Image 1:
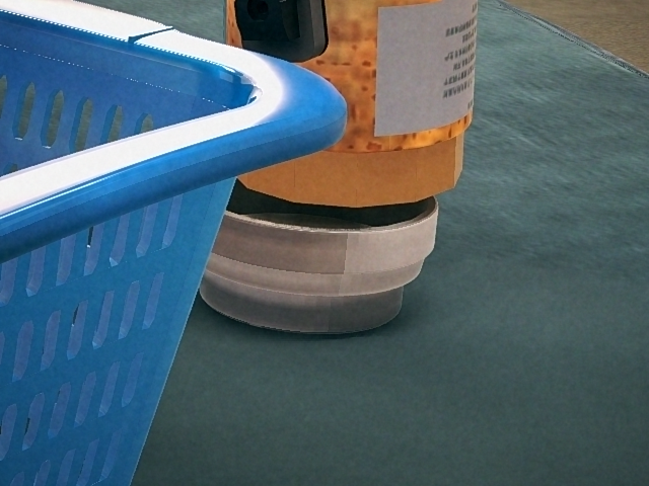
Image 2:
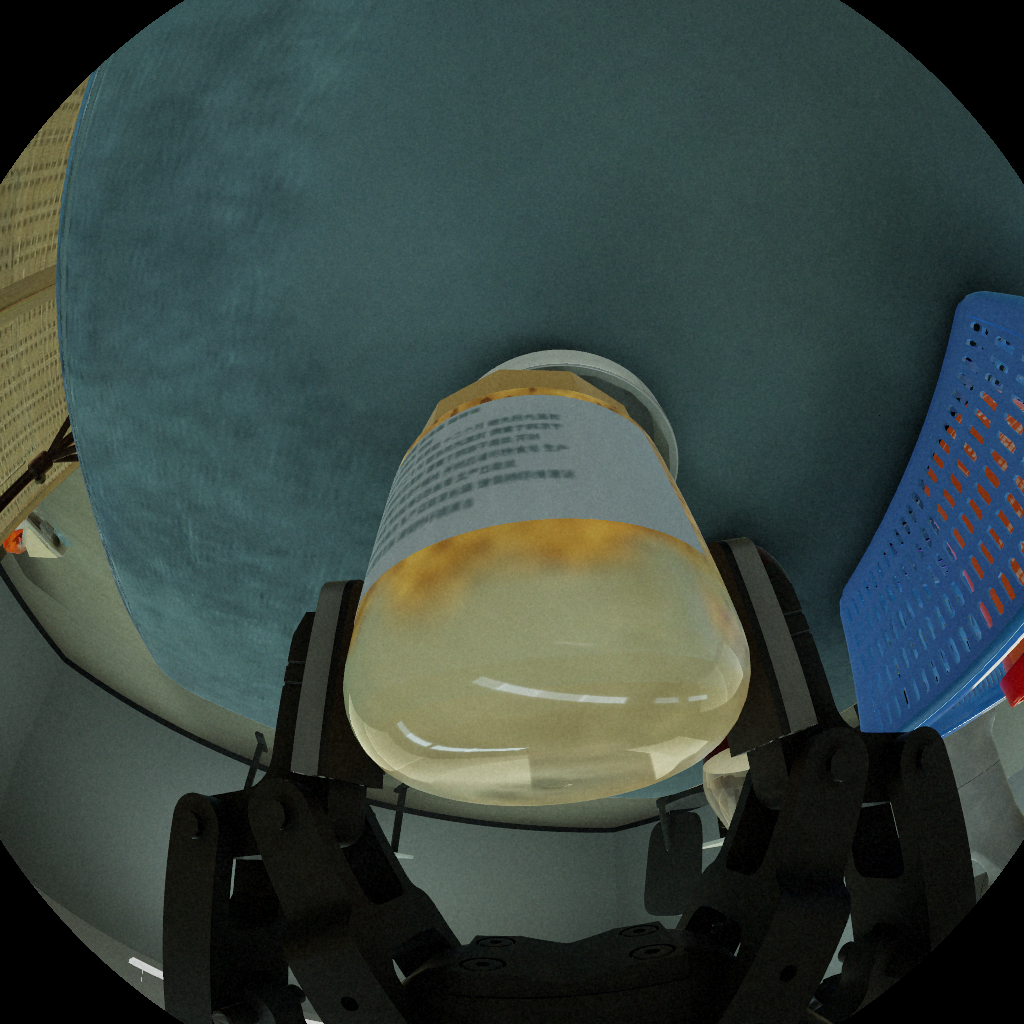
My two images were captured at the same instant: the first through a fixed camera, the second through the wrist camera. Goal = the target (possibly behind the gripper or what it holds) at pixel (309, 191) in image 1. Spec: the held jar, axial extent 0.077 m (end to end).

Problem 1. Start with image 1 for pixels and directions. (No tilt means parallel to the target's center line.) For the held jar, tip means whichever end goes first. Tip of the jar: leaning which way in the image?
Right

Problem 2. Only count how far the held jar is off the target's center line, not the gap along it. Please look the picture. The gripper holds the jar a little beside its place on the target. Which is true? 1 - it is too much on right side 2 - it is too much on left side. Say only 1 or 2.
1

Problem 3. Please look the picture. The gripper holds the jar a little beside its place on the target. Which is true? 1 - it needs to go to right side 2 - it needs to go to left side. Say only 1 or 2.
2

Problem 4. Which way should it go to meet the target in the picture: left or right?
Left

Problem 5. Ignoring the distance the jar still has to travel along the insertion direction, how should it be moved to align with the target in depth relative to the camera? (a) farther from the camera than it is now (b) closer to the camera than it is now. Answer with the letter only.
b

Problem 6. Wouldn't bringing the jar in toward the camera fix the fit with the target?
Yes

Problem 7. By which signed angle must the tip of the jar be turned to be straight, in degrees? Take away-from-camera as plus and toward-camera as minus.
-2°
